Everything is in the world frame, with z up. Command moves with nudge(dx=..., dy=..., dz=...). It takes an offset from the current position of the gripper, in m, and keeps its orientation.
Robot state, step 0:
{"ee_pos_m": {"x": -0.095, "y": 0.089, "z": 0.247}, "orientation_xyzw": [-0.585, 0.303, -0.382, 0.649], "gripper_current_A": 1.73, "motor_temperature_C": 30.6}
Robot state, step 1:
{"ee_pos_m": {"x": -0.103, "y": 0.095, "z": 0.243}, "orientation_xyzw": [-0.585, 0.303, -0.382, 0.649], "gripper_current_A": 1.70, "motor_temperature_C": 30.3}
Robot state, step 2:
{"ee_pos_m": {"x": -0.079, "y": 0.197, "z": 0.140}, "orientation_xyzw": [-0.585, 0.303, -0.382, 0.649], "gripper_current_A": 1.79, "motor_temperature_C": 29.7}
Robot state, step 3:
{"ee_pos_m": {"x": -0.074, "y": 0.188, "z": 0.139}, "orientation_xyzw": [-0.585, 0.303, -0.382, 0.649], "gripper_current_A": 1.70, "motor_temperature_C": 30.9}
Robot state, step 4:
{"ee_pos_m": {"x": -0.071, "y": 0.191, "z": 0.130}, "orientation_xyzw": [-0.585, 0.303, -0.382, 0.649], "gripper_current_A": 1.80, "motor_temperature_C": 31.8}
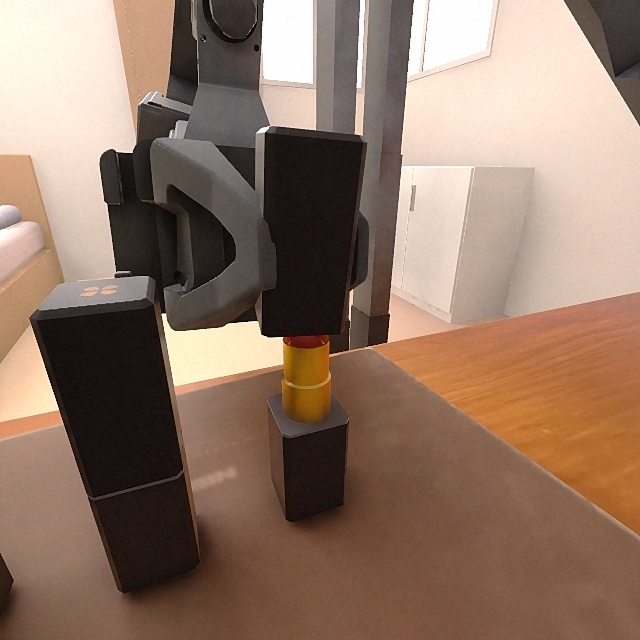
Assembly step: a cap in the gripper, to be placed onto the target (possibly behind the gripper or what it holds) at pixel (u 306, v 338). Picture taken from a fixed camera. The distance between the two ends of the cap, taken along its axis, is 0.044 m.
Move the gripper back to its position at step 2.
nudge(dx=-0.008, dy=0.006, dz=0.010)
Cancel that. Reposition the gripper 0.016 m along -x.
nudge(dx=-0.016, dy=0.000, dz=0.000)
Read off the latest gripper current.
1.80 A
